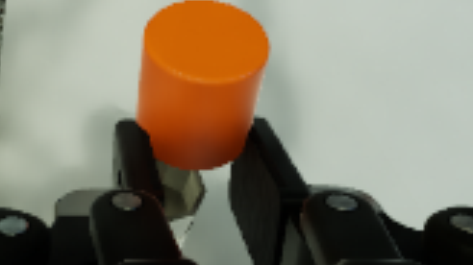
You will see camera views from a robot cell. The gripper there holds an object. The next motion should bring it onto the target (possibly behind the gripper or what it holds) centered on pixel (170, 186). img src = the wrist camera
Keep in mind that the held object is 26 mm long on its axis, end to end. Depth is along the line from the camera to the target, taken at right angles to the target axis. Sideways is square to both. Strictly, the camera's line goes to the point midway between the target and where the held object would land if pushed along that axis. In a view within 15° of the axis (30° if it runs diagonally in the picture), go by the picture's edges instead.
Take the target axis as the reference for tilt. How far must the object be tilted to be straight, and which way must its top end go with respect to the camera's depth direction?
17 degrees, top end toward the camera
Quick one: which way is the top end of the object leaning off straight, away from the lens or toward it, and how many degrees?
Away from the lens, 17°
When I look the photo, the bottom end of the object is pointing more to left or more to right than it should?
right
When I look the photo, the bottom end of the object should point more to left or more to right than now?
left
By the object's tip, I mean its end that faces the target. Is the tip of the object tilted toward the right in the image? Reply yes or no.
yes
